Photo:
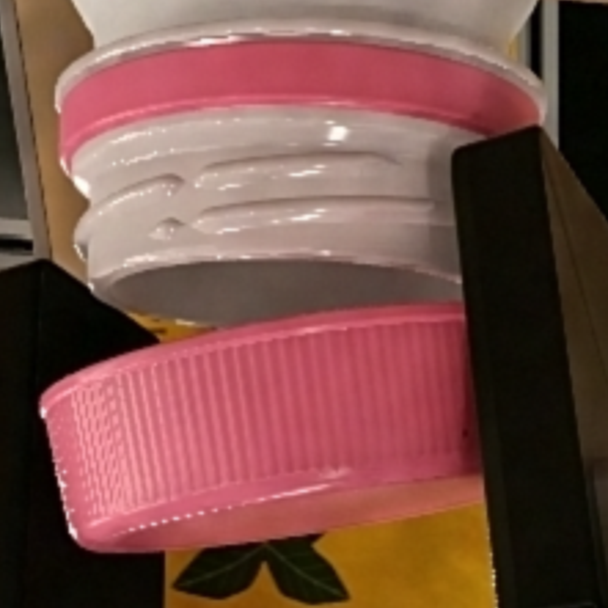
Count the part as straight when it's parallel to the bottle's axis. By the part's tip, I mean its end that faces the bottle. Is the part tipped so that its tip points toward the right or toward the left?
Its tip points toward the left.
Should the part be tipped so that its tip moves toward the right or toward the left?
Its tip should move toward the right.
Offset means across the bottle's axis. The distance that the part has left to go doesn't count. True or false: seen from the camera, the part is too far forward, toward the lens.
True
